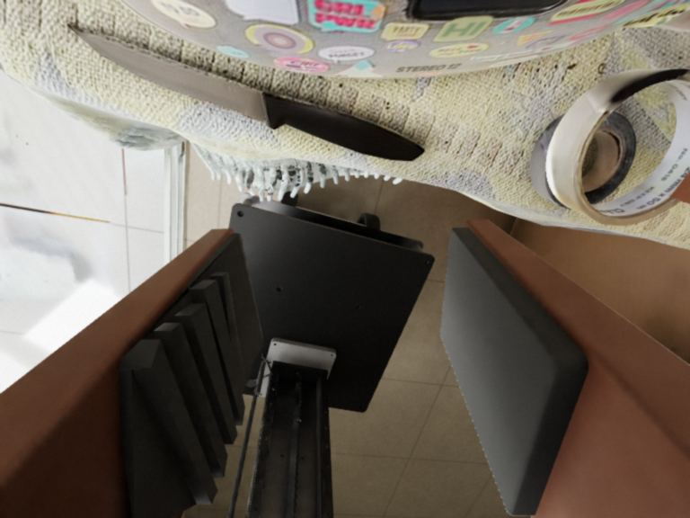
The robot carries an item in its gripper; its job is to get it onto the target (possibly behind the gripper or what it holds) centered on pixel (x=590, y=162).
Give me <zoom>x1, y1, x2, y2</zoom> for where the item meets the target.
<zoom>400, 0, 690, 290</zoom>
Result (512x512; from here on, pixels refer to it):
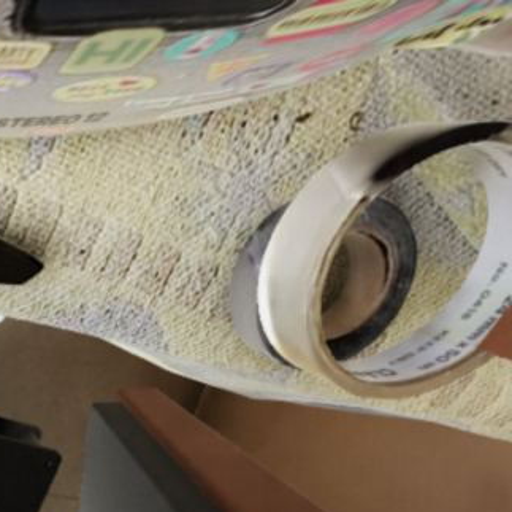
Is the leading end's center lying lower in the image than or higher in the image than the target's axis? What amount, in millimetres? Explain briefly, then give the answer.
Leading end at (377, 258), target at (336, 287)
Gap along the axis ≈ 12.0 mm
Pushed straight on, it lands at (353, 255)
Its miss has a component of 35.3 px toward the top of the picture
Scale that way ≈ 2.76 px/mm
Offset = 35.3 / 2.76 = 12.8 mm
So: 12.8 mm higher
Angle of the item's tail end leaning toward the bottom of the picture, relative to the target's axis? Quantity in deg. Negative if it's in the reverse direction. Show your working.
Leading end at (377, 258)
20 mm back along its center line: (422, 268)
If it were straight, that would be at (423, 264)
The difference has a component of 3.5 px toward the bottom of the picture
At about 3.25 px/mm, that's 3.5 / 3.25 = 1.1 mm
Its tail end leans asin(1.1 / 20) = 3° that way, so its leading end points toward the top of the picture
So: 3
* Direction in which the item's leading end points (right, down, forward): [-0.08, -0.47, 0.88]
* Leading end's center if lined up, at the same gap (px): (359, 291)
